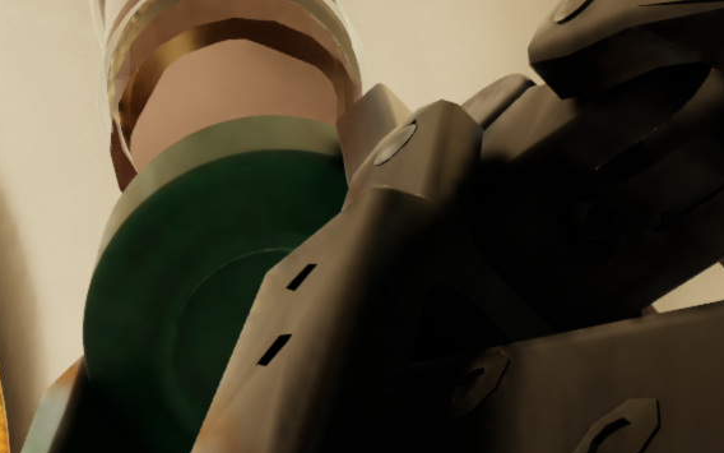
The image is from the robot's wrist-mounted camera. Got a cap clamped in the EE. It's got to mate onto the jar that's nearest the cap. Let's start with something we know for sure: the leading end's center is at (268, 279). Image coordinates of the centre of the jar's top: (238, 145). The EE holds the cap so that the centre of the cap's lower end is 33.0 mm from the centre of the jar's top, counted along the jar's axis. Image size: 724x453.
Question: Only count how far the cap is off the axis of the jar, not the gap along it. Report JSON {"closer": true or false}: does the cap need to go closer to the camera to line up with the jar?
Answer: {"closer": true}
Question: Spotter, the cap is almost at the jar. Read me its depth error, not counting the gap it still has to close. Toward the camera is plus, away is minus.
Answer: -5.1 mm
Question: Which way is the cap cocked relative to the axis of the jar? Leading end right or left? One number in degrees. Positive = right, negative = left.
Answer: 1
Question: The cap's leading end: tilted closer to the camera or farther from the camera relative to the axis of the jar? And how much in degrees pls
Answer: farther, 2°
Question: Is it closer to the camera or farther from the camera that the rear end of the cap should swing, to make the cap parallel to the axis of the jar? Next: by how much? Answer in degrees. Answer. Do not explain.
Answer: farther, 2°
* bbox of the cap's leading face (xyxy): [95, 113, 439, 437]
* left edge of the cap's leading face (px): (98, 311)
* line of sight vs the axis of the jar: 20°
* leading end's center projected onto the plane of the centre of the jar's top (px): (249, 179)
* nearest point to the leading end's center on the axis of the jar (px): (256, 241)
